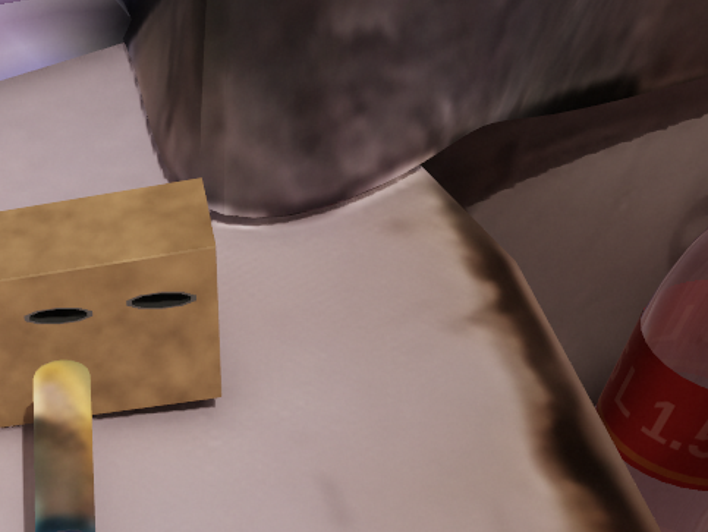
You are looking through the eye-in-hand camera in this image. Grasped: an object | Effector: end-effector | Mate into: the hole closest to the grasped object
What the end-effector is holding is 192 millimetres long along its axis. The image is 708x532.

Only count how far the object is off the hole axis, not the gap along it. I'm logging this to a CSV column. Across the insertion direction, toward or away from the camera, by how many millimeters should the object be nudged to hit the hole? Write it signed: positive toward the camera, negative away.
0.9
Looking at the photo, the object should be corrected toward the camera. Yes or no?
Yes
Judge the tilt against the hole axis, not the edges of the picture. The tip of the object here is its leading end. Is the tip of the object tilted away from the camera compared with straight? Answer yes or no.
no
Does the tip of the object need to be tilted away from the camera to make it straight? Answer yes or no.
yes
